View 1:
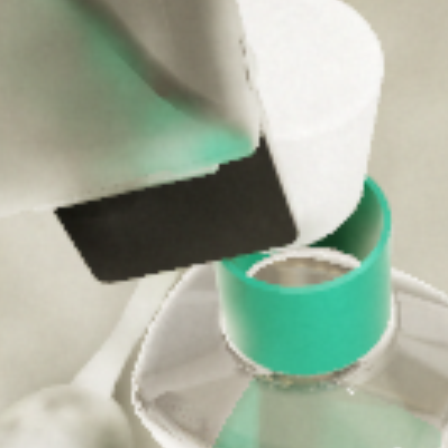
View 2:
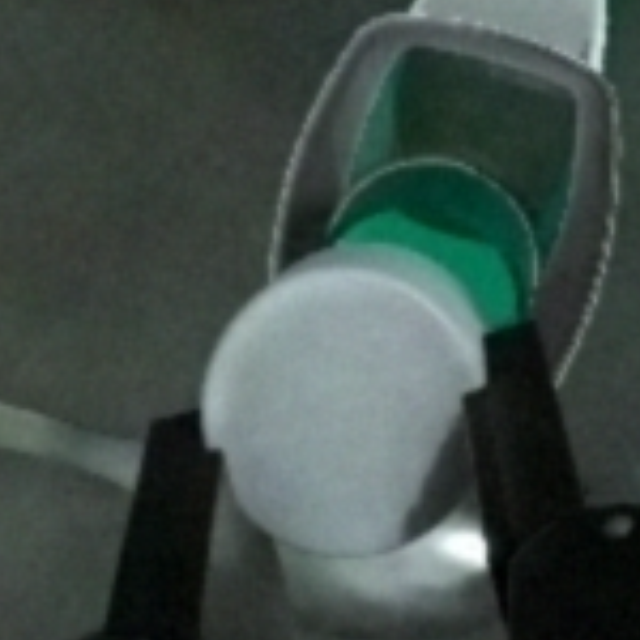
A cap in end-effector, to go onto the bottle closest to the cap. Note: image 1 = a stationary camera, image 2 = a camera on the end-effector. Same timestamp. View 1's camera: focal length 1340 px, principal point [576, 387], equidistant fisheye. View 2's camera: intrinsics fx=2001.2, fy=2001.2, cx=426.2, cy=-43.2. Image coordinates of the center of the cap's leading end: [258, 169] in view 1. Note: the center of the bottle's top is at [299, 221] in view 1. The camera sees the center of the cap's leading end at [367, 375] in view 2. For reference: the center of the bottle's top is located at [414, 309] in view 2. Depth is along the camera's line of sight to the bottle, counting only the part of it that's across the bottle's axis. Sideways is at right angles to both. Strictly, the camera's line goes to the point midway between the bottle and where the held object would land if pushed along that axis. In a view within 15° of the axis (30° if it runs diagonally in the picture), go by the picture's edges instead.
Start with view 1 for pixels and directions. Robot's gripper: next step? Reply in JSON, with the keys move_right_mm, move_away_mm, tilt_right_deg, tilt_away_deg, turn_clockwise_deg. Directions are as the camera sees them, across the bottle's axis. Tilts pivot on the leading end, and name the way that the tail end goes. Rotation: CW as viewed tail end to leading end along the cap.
{"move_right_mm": 4.0, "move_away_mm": -4.9, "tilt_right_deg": -7, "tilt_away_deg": 3, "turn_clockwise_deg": 0}
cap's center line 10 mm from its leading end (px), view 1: [264, 107]
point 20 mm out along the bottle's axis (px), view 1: [289, 89]
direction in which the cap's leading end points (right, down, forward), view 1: [-0.24, 0.53, 0.82]
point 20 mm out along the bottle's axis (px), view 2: [389, 376]
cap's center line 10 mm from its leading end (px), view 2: [354, 395]
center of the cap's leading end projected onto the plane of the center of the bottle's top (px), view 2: [372, 362]
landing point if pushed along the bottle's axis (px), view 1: [261, 192]
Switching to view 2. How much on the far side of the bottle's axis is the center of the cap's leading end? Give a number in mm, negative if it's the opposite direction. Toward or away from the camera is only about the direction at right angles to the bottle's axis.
6.1
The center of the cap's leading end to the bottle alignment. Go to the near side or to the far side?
near side
